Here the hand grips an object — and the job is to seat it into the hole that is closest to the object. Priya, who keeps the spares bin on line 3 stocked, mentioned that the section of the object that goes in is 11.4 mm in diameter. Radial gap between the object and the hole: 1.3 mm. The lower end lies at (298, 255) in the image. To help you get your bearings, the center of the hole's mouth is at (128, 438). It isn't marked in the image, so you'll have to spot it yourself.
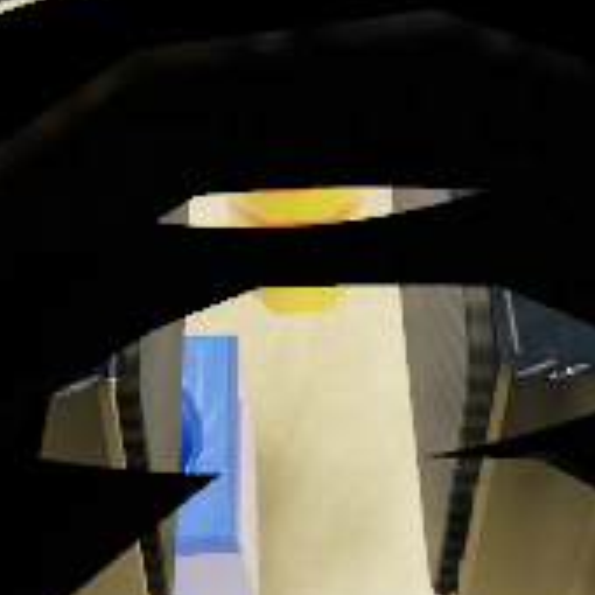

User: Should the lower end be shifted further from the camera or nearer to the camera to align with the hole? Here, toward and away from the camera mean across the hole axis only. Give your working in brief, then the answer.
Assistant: Lower end at (298, 255), hole at (128, 438)
Gap along the axis ≈ 34.8 mm
Pushed straight in, it lands at (304, 369)
Its miss has a component of 22.4 px further from the camera
Scale that way ≈ 8.97 px/mm
Offset = 22.4 / 8.97 = 2.5 mm
So: Nearer
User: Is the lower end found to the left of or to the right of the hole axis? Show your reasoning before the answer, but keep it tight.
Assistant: Lower end at (298, 255), hole at (128, 438)
Gap along the axis ≈ 34.8 mm
Pushed straight in, it lands at (304, 369)
Its miss has a component of 187.5 px to the right
Scale that way ≈ 9.23 px/mm
Offset = 187.5 / 9.23 = 20.3 mm
So: Right
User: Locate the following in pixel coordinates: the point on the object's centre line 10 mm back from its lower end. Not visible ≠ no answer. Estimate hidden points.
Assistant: (296, 211)
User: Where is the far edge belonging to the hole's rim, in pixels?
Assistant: (115, 372)
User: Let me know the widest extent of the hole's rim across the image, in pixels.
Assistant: 144
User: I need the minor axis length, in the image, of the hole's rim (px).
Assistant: 132
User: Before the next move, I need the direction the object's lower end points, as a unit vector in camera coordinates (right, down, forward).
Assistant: [-0.03, 0.52, 0.85]
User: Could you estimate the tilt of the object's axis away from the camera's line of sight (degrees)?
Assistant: 22
